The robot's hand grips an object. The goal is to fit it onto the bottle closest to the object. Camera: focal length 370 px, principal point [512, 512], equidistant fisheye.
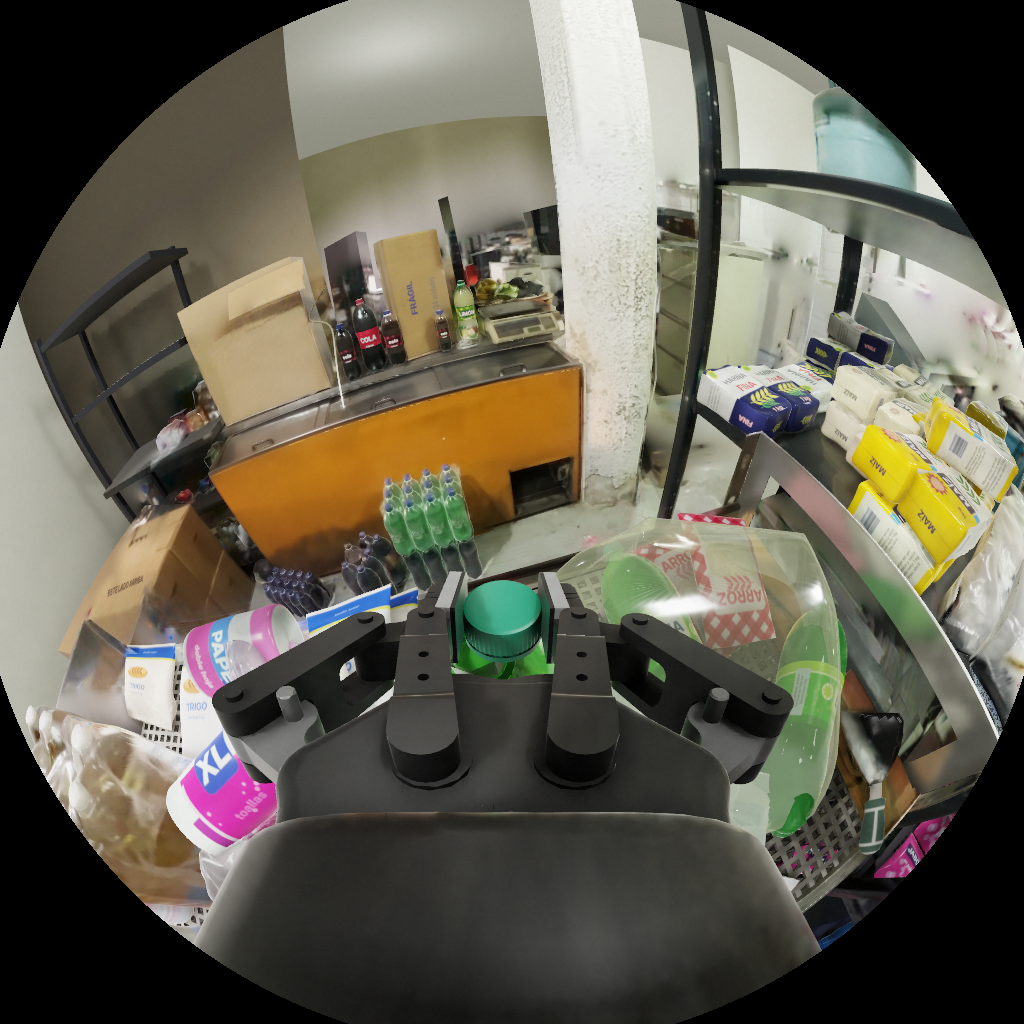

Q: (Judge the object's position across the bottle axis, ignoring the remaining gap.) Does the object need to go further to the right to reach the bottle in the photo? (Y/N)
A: N

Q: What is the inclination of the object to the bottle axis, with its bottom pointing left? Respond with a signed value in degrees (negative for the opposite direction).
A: 9

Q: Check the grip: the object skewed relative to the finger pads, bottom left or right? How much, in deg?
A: right, 2°

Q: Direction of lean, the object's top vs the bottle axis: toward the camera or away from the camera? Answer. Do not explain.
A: away

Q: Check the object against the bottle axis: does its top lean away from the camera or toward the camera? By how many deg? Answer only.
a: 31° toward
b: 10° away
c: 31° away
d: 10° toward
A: b

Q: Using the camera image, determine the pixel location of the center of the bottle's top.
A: [473, 645]

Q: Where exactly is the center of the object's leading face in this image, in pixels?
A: [503, 632]

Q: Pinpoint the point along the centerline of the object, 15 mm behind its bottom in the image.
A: [502, 606]

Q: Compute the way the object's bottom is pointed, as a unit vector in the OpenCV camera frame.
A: [0.01, 0.86, 0.51]

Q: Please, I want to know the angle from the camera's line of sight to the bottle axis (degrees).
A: 28°

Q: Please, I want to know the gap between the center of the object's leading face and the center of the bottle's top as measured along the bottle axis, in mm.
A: 6 mm

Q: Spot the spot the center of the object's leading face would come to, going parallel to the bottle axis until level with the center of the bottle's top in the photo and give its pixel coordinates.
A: [504, 638]

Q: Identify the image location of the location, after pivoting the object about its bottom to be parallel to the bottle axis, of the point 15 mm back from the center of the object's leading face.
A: [498, 613]
